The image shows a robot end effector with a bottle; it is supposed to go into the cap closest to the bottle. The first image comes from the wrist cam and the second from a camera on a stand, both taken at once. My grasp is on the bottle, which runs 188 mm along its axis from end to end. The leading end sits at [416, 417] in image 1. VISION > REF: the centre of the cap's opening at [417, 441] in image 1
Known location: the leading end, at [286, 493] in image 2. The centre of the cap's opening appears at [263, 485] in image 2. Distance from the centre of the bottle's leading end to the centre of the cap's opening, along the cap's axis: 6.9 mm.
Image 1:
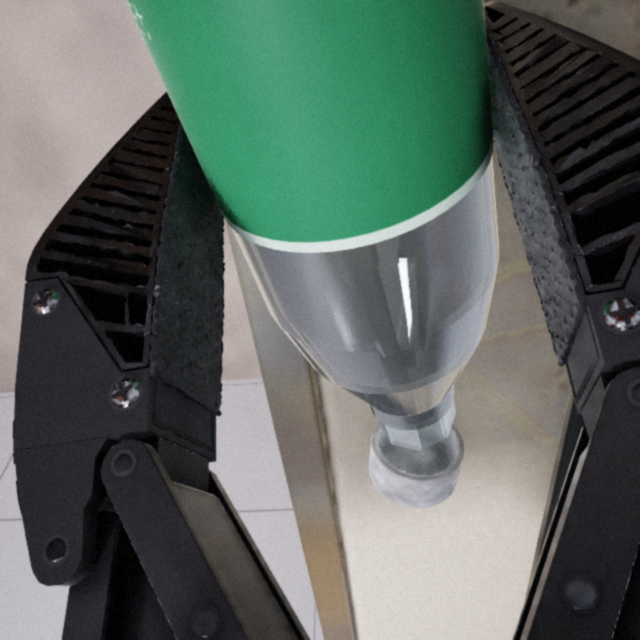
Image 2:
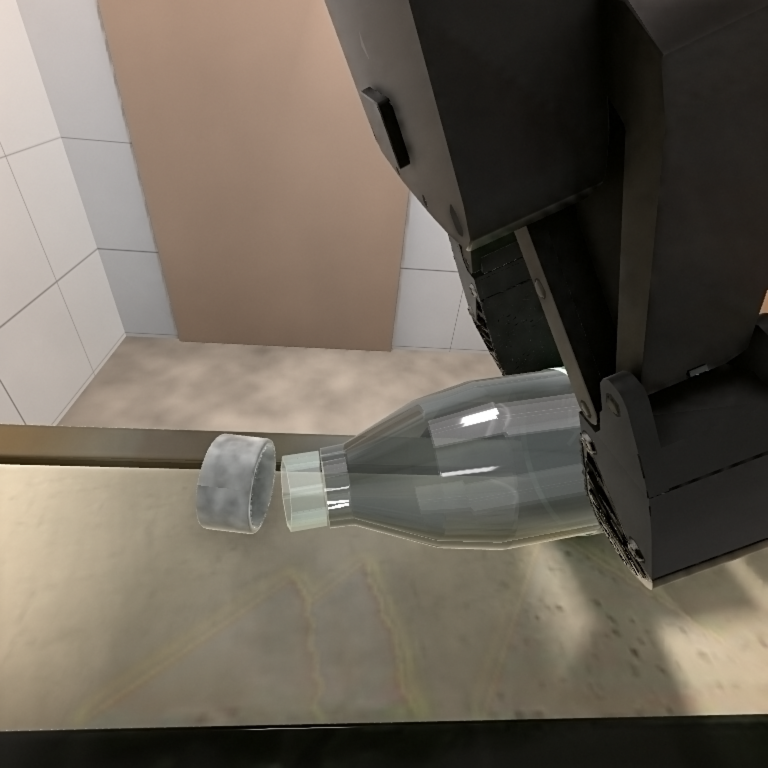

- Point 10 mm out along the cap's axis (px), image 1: [421, 420]
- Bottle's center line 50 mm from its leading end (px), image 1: [387, 305]
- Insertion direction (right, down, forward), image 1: [-0.01, 0.77, 0.64]
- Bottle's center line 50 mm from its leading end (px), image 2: [438, 469]
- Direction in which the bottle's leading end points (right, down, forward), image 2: [-0.98, 0.13, -0.14]
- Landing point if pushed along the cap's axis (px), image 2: [265, 491]
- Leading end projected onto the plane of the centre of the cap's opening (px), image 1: [414, 432]

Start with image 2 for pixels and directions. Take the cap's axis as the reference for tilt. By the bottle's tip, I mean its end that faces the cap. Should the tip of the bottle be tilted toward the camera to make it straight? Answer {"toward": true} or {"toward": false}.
{"toward": false}

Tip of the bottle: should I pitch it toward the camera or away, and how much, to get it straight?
Away, 4.5°

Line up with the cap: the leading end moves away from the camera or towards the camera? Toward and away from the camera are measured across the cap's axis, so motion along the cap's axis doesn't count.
Towards

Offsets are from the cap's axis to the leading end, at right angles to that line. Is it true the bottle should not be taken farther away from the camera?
Yes

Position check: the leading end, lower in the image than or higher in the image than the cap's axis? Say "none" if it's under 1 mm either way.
Lower

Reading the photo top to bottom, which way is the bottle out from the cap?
Toward the bottom

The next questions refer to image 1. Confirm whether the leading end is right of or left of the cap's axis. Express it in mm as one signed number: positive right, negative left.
-1.4
